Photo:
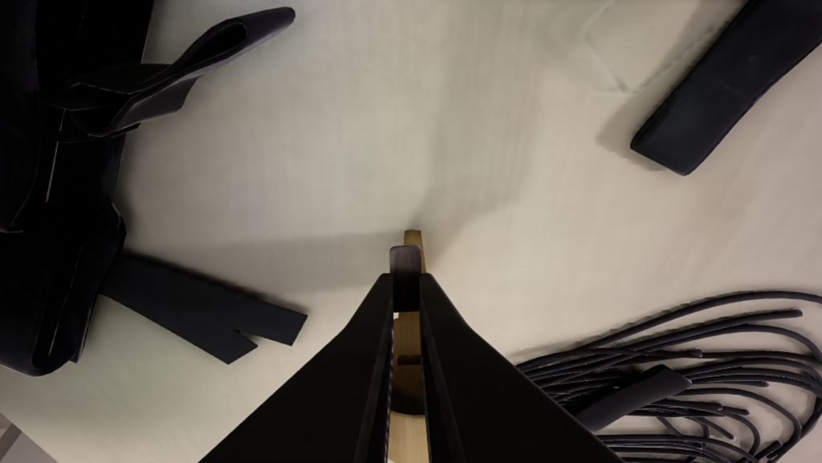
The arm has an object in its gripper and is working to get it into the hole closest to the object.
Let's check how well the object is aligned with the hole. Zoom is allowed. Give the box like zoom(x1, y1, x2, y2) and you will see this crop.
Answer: zoom(310, 210, 480, 380)
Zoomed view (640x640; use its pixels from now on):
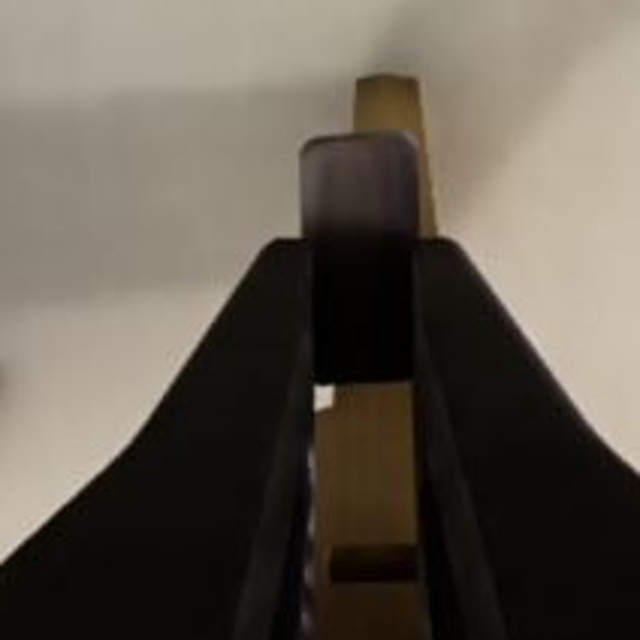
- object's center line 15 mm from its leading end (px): [356, 200]

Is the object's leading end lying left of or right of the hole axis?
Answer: left

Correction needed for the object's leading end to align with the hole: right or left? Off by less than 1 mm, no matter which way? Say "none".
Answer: right
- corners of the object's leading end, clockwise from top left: [302, 377], [422, 371], [424, 381], [302, 387]
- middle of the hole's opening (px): [401, 562]

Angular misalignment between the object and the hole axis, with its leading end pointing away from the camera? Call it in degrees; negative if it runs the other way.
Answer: -16.5

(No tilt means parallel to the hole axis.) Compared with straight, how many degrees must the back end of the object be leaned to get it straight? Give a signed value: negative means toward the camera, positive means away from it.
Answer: -16.5°
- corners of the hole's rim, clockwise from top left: [327, 545], [474, 542], [477, 580], [326, 583]
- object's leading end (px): [362, 379]

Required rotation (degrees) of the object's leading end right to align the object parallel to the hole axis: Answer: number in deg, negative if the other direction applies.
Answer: -0.1
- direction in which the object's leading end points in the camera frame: [0.03, 0.93, 0.36]
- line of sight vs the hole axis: 35.5°
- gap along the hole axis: 0.0102 m
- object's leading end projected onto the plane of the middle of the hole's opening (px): [366, 465]
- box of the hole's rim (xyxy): [326, 542, 477, 583]
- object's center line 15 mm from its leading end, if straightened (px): [357, 234]

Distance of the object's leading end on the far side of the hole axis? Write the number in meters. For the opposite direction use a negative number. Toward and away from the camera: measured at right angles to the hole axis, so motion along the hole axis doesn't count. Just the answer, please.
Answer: +0.0092

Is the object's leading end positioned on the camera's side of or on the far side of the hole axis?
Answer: far side
